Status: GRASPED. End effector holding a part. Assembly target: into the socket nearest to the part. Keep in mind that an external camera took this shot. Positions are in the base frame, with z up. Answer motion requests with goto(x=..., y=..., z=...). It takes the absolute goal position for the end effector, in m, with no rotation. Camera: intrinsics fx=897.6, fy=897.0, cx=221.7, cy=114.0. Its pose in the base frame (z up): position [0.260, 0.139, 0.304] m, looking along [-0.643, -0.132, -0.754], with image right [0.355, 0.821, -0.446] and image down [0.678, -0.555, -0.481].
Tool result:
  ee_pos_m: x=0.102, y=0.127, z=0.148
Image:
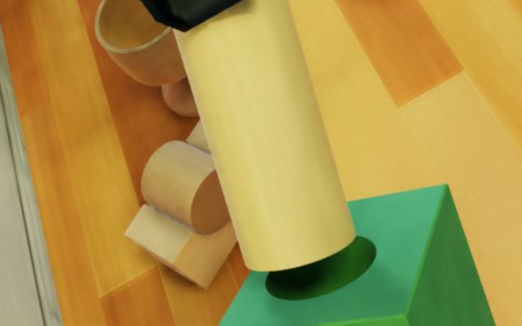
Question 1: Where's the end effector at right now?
x=0.102, y=0.127, z=0.148
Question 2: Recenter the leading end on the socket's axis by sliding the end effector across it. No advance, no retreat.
goto(x=0.102, y=0.130, z=0.147)
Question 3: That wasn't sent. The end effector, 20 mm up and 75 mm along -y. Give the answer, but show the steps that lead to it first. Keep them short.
Now at x=0.102, y=0.127, z=0.148
Move by x=0.000, y=-0.075, z=0.020
x: 0.102 + 0.000 = 0.102
y: 0.127 - 0.075 = 0.052
z: 0.148 + 0.020 = 0.168
Answer: goto(x=0.102, y=0.052, z=0.168)
